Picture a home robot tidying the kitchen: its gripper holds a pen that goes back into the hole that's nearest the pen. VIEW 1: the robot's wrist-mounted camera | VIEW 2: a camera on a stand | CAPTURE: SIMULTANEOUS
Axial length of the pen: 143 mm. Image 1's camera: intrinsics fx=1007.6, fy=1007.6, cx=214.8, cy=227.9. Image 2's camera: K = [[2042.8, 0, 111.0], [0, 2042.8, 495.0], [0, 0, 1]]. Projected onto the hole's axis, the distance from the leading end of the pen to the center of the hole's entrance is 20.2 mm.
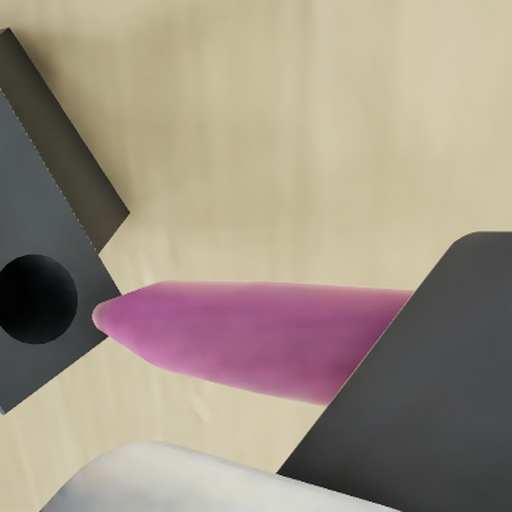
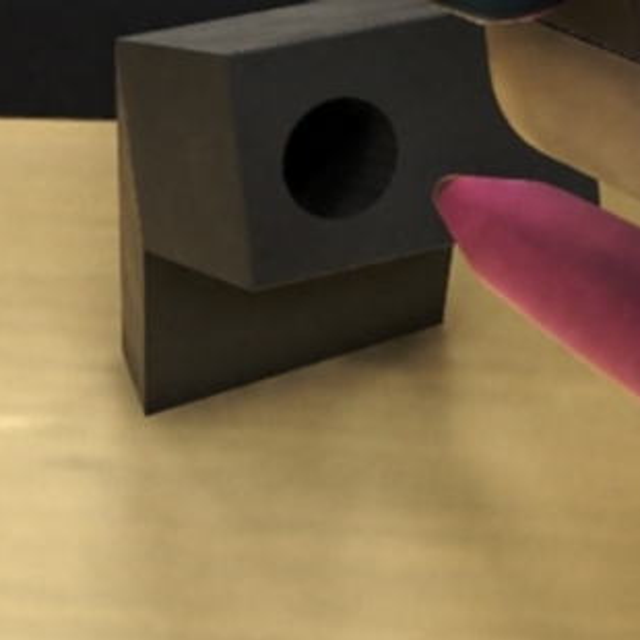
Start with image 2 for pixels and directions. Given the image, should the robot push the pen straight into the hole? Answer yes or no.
No. Swing the pen's rear end 9.6° up in the image, pivoting on its leading end. Then guide it straight in.
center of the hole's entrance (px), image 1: (35, 299)
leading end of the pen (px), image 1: (100, 316)
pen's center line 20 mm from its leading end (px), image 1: (210, 330)
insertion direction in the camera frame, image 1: [-0.50, -0.03, 0.87]
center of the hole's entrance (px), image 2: (340, 158)
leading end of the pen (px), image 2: (446, 189)
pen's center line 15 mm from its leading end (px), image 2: (531, 243)
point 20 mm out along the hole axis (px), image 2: (448, 183)
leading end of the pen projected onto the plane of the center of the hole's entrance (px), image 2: (337, 164)
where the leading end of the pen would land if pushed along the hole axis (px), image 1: (39, 299)
